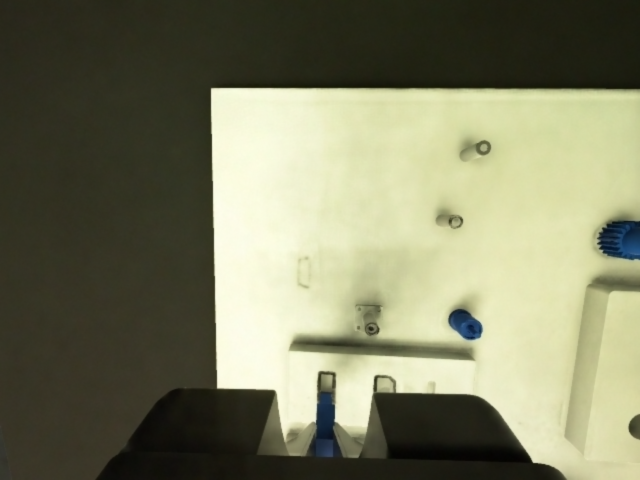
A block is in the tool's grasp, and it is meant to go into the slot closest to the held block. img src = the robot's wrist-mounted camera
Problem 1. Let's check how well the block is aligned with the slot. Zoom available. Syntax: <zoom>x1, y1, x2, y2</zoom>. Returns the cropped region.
<zoom>250, 340, 380, 470</zoom>
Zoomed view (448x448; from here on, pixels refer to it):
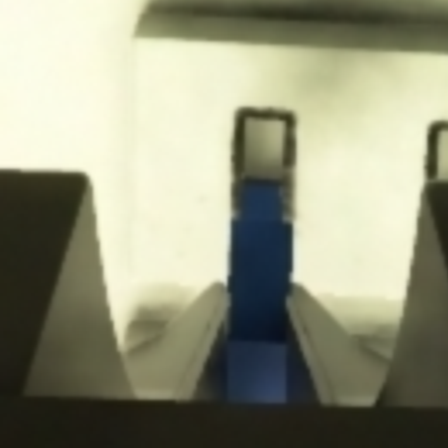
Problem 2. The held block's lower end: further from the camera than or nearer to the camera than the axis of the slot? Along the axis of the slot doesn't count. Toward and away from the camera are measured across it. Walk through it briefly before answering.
Leading end at (259, 232), slot at (263, 167)
Gap along the axis ≈ 19.0 mm
Pushed straight in, it lands at (263, 155)
Its miss has a component of 12.2 px nearer to the camera
Scale that way ≈ 5.01 px/mm
Offset = 12.2 / 5.01 = 2.4 mm
So: nearer
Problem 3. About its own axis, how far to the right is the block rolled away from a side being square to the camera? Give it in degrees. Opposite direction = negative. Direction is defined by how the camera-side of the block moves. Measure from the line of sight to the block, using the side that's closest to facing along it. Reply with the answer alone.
1
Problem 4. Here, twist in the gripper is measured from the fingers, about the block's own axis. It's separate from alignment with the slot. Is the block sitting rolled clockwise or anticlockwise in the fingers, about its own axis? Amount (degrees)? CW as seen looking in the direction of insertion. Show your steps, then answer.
Across its leading end, its midline runs from (240, 231) to (279, 233)
Square in the fingers, that would run from (240, 232) to (279, 233)
So it's rolled about 2° clockwise
So: clockwise, 2 deg
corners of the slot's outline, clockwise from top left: (244, 117), (285, 120), (282, 216), (241, 214)
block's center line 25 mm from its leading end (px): (256, 365)
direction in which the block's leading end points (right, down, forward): [0.04, -0.09, 1.00]
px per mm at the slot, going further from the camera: 5.0
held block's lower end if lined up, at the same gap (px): (259, 246)
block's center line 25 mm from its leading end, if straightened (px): (253, 369)
